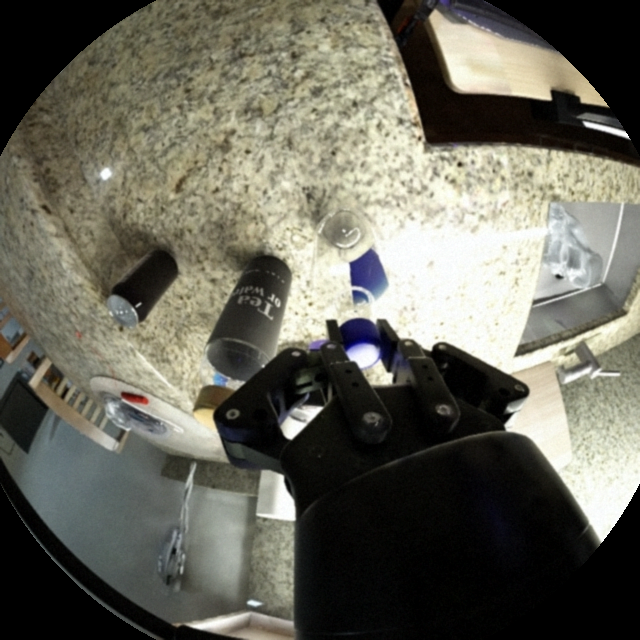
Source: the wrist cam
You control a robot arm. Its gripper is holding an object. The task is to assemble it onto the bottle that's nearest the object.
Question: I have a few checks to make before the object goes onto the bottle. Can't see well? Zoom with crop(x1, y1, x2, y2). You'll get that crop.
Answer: crop(310, 300, 410, 400)
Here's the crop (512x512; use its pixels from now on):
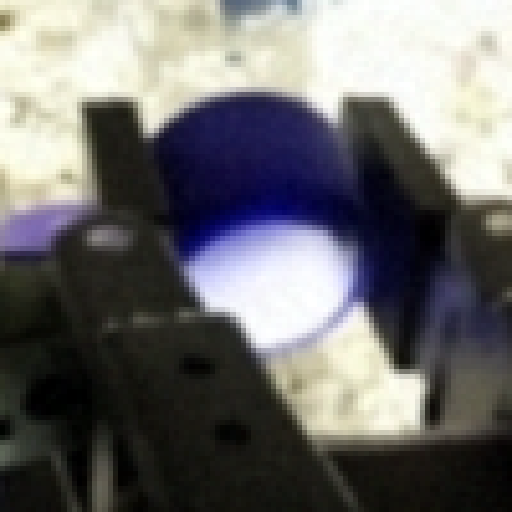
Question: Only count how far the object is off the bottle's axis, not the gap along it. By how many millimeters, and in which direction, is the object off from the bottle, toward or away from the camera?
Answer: 2.2 mm away from the camera
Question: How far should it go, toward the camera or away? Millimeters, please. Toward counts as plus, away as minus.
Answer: +2.2 mm
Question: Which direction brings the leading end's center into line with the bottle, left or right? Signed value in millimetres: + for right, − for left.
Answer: -0.1
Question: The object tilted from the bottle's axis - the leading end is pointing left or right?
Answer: Left
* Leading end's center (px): (240, 181)
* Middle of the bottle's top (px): (232, 115)
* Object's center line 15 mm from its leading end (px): (258, 259)
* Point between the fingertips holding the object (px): (231, 166)
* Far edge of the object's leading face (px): (248, 261)
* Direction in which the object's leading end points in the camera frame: [-0.04, -0.59, 0.80]
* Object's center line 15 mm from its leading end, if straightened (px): (248, 267)
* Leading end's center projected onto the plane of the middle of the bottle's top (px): (234, 126)
